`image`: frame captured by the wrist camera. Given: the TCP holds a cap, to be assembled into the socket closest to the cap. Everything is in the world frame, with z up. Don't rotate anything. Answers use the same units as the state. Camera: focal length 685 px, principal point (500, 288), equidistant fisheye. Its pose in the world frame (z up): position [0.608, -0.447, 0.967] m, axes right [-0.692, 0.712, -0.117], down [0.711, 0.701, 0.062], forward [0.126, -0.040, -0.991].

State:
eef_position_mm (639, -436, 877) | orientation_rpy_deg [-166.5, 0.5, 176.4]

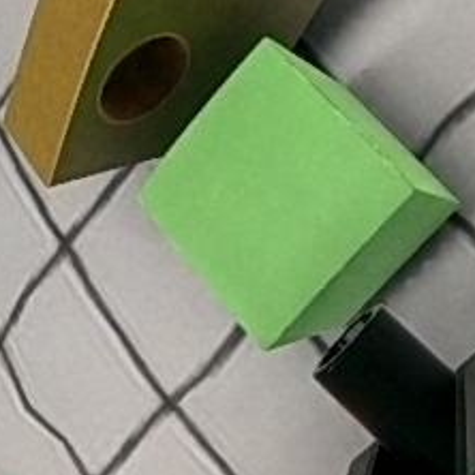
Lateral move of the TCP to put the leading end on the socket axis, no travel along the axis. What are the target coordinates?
(637, -436, 871)
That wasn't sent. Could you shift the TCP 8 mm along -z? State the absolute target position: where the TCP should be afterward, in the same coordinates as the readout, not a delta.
(639, -436, 869)
